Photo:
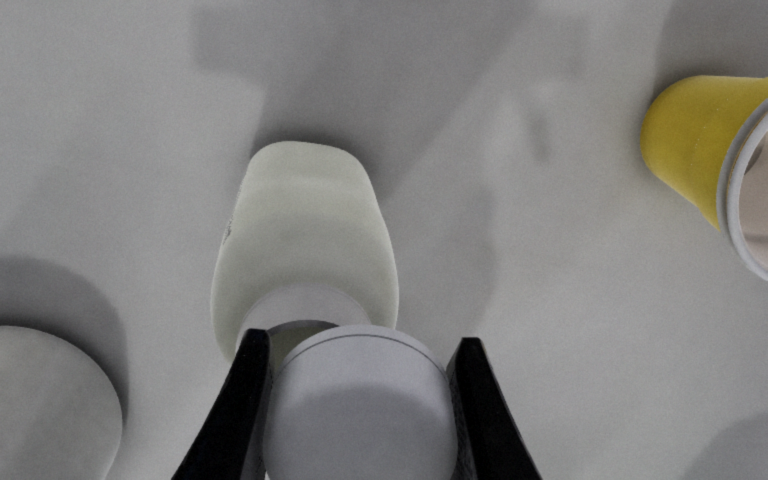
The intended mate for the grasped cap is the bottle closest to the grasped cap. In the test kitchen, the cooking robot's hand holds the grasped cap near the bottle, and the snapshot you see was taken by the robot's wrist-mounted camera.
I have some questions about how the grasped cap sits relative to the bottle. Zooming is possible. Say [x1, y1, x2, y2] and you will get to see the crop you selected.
[240, 110, 610, 480]
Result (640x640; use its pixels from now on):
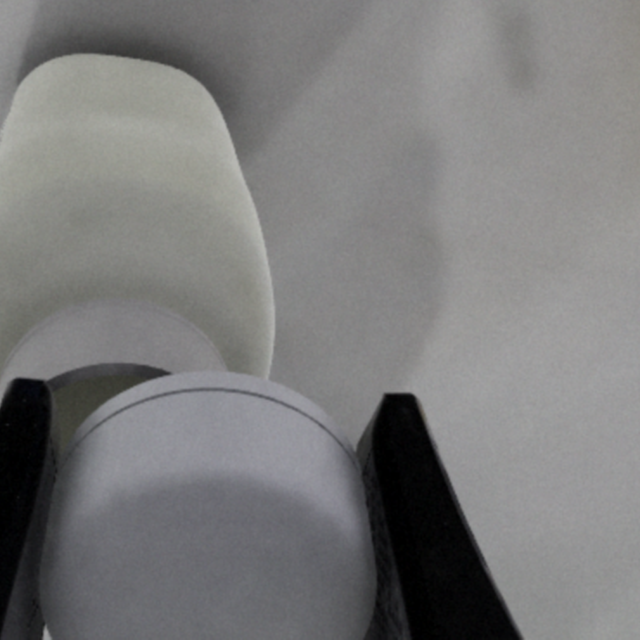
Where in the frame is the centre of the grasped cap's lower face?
[209, 501]
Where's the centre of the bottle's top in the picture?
[115, 478]
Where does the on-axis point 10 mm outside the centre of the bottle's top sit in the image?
[116, 523]
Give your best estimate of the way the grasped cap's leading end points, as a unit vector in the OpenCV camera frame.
[-0.03, -0.44, 0.90]
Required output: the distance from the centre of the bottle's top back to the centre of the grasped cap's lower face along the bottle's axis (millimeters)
6.0
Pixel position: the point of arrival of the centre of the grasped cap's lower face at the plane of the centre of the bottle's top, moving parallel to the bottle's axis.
[205, 475]
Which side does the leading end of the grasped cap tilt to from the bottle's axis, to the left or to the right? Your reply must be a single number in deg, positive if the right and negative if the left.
+5
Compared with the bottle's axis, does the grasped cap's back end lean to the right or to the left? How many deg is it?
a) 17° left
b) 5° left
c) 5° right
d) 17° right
b
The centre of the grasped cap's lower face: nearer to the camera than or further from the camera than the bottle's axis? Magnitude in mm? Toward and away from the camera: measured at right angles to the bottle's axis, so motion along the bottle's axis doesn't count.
0.9 mm further
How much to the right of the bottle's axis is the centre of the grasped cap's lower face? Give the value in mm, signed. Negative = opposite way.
+11.6
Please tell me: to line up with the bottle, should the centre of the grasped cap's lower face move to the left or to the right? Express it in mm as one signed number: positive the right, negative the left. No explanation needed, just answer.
-11.6
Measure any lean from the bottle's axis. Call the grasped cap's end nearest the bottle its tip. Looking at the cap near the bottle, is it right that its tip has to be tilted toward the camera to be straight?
No
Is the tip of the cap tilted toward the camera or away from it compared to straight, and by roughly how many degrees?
Toward the camera, 5°
